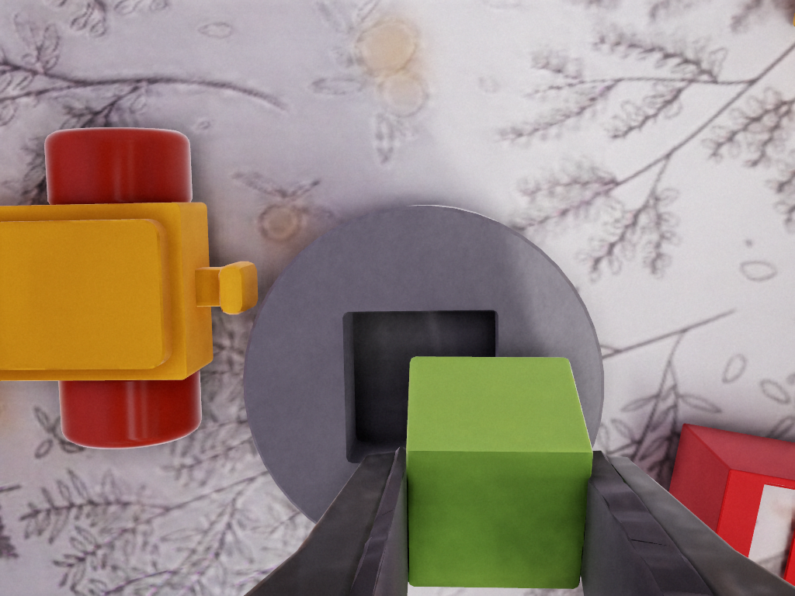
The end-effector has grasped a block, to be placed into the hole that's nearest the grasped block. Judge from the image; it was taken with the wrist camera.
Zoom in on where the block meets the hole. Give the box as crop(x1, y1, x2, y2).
crop(210, 80, 700, 570)
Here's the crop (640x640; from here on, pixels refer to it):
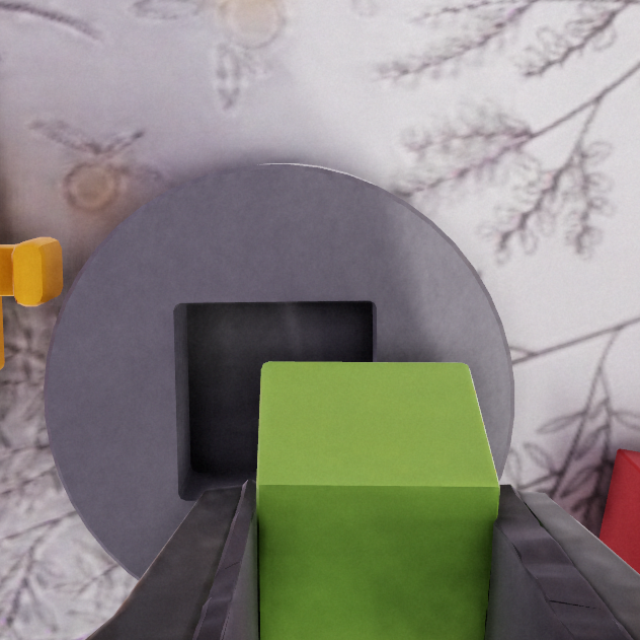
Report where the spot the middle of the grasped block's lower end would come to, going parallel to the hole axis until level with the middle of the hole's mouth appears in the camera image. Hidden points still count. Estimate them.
(359, 423)
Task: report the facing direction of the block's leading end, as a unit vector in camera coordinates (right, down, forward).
[0.03, -0.46, 0.89]
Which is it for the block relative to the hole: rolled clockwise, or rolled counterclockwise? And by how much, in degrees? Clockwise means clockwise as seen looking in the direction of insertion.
1 deg clockwise
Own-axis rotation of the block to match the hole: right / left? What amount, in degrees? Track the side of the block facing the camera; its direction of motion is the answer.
1 deg left
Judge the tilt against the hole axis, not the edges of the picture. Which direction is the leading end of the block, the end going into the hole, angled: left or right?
left
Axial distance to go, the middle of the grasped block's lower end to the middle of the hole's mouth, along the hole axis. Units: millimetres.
Hard to tell when looking along the axis: probably 0 to 17 mm. A side view would help.
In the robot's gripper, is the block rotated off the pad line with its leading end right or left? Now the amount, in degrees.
0 deg
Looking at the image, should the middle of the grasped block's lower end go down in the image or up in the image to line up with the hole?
Up
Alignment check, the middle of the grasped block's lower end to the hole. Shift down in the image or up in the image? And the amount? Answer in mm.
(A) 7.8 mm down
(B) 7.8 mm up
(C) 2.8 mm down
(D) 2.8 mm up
D
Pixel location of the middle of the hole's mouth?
(276, 402)
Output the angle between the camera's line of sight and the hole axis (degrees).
12
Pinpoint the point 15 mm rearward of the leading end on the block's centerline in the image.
(368, 520)
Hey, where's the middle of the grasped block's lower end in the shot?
(361, 444)
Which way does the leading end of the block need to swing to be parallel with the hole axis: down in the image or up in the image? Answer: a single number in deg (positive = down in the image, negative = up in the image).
21
